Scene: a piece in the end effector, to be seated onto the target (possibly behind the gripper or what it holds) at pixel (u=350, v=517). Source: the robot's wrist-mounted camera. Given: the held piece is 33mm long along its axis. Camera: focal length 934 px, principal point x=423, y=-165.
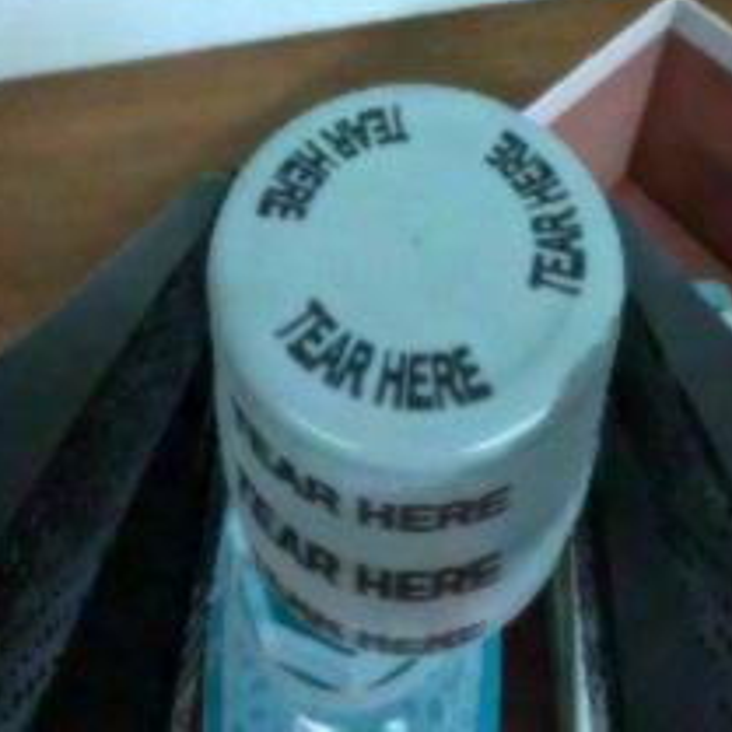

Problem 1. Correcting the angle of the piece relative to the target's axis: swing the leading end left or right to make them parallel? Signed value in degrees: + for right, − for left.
1
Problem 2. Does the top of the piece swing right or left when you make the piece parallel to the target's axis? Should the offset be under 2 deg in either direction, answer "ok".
ok
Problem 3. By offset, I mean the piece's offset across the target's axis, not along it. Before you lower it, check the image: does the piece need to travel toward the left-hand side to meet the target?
Yes
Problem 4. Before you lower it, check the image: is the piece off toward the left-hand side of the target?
No
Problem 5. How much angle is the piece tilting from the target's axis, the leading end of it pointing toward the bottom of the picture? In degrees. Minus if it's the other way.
7
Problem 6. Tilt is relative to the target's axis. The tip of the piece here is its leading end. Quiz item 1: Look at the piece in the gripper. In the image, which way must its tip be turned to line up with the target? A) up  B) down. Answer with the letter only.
A
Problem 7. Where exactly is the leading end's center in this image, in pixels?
x=406, y=445
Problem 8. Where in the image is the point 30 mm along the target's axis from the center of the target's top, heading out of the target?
x=340, y=420
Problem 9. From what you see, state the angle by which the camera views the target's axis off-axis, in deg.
14 deg
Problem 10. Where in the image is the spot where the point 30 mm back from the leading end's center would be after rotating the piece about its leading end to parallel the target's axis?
x=410, y=305
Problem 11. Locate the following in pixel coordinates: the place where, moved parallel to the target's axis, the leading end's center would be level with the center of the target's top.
x=404, y=519
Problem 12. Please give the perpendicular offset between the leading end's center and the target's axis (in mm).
5.9 mm
